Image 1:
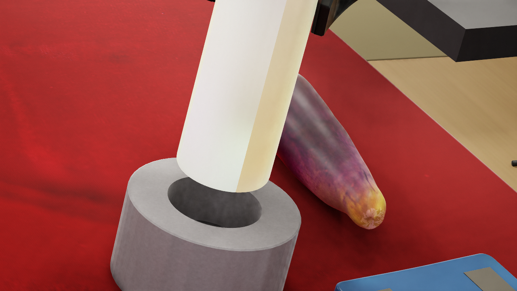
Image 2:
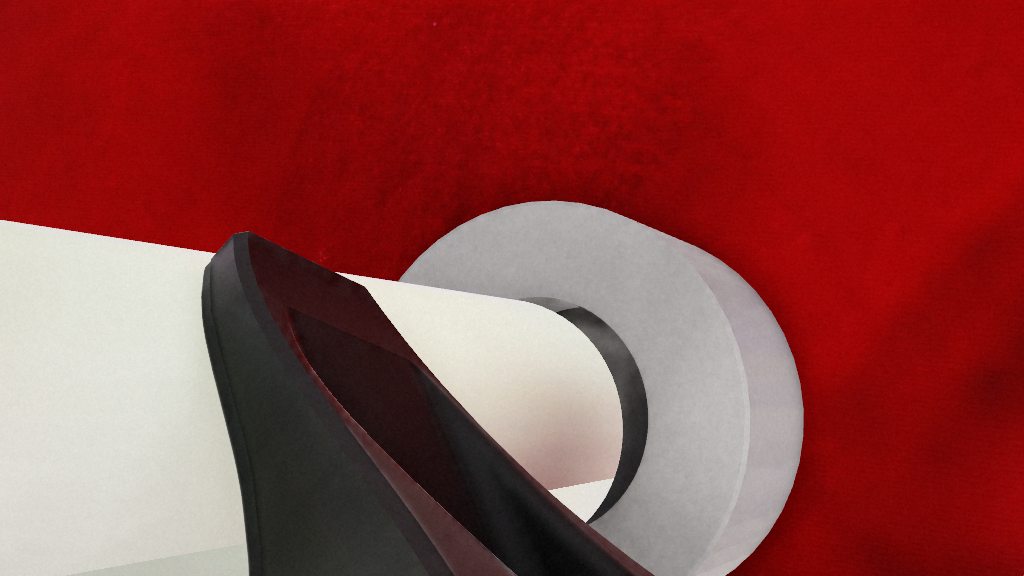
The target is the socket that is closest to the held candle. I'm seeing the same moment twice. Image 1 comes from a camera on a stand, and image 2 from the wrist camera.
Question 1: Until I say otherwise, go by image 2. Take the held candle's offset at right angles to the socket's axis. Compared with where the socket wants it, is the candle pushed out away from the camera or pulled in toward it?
Pulled in

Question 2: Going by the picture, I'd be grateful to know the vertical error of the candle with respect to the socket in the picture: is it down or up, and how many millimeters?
Down, 1.9 mm
